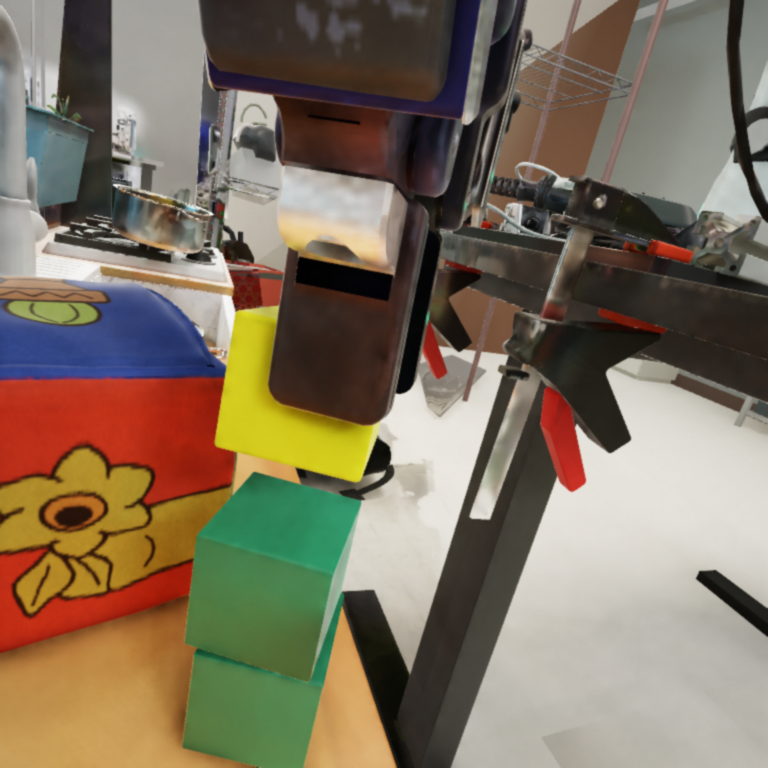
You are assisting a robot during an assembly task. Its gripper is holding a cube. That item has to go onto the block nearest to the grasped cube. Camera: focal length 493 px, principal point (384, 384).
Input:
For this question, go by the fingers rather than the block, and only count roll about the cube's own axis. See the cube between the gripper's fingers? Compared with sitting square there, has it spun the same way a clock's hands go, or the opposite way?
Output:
It has spun the opposite way to a clock's hands, by 6°.

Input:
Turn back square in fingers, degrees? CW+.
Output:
+6°

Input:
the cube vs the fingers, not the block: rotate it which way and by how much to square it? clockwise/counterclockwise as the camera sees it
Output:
clockwise, 6°

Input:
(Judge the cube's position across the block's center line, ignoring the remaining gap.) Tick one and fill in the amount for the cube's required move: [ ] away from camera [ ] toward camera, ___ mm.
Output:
Toward camera, 0.7 mm

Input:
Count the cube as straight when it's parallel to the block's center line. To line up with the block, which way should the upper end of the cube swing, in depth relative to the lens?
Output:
Toward the lens

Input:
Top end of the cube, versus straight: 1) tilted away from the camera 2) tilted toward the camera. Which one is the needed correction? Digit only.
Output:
2

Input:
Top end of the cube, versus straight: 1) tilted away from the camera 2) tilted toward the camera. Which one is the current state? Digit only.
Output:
1

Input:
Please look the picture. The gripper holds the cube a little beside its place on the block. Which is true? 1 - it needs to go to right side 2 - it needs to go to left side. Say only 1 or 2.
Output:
2

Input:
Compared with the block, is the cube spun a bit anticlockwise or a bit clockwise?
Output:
anticlockwise

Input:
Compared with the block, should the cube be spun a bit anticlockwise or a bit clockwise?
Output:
clockwise
